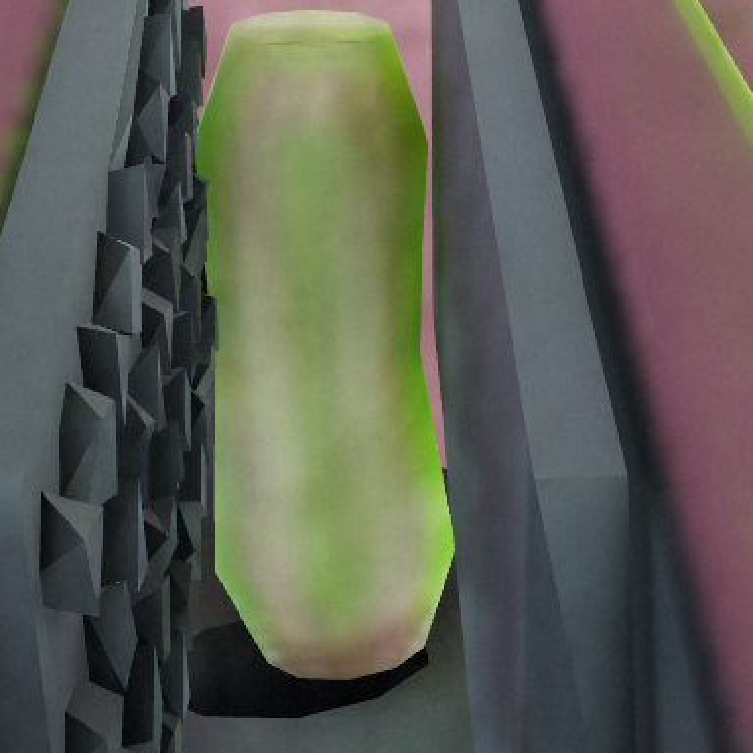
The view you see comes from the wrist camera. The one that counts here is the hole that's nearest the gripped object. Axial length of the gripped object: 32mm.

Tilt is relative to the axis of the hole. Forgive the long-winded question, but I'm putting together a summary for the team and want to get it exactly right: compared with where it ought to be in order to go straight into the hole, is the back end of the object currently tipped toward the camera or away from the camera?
Away

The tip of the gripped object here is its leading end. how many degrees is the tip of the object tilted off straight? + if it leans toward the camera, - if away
+6°

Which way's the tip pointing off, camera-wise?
Toward the camera.

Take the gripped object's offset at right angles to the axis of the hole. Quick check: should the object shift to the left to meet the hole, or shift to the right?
It should shift to the left.
